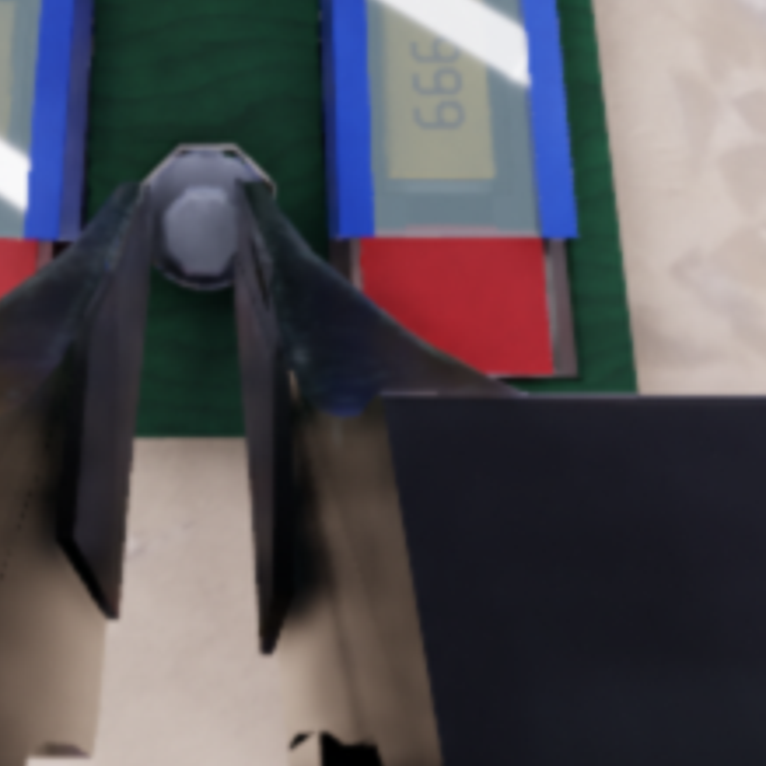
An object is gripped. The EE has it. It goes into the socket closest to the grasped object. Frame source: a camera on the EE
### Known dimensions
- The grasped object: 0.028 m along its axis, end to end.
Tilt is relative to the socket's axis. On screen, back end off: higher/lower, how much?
Lower, 10°

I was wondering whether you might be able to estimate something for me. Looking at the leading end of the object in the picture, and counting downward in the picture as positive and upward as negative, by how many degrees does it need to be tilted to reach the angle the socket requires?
+10°
